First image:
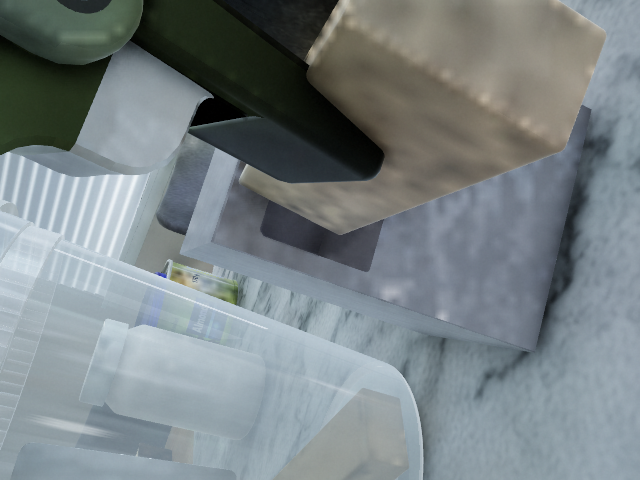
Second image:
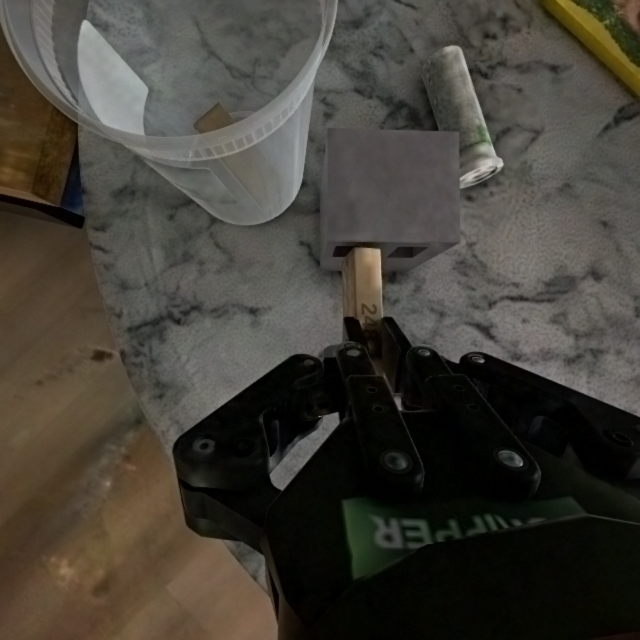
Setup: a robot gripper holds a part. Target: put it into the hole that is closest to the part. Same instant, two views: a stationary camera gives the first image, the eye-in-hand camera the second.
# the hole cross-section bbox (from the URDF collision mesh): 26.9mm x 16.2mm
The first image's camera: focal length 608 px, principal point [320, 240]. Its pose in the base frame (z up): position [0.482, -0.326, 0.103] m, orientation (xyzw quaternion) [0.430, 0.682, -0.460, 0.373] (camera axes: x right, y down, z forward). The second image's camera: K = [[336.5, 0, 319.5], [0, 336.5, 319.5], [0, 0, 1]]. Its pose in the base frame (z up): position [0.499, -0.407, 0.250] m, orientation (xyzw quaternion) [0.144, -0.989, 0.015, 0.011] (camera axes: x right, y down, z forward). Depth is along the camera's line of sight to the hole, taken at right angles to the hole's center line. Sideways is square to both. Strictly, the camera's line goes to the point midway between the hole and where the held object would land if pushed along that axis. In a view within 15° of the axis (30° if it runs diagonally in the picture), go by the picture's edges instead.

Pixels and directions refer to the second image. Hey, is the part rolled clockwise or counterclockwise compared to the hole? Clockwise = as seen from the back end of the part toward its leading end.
clockwise
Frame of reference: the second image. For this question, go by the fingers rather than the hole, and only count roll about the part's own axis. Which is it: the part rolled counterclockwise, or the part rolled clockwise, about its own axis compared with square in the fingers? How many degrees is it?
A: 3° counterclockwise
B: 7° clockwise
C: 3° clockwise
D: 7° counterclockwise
B
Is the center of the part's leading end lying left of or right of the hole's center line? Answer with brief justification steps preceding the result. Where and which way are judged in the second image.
Leading end at [360, 254], hole at [348, 251]
Gap along the axis ≈ 3.4 mm
Pushed straight in, it lands at [360, 248]
Its miss has a component of 12.0 px right
Scale that way ≈ 1.84 px/mm
Offset = 12.0 / 1.84 = 6.5 mm
So: right
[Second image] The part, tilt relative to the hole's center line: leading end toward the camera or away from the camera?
away
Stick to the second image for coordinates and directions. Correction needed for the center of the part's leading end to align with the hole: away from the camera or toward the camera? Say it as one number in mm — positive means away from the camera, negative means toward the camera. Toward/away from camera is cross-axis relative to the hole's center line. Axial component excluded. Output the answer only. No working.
7.4
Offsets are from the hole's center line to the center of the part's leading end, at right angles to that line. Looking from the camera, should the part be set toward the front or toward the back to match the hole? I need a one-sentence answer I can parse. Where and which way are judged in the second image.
It should be set toward the back.
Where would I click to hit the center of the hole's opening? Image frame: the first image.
[325, 219]
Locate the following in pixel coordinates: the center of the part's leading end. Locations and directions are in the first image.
[303, 181]
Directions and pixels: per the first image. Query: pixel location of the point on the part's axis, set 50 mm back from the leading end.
[390, 113]
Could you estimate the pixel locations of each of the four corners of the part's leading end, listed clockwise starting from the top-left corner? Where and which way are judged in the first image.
[265, 124], [366, 179], [340, 236], [236, 183]
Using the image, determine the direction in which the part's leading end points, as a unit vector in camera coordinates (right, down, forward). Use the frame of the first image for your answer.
[-0.26, 0.09, 0.96]
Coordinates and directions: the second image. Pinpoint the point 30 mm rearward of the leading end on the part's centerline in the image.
[360, 310]
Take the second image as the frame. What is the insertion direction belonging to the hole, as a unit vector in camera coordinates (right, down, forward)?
[0.00, -1.00, 0.03]
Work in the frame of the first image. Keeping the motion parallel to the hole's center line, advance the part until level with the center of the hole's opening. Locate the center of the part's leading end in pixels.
[298, 183]
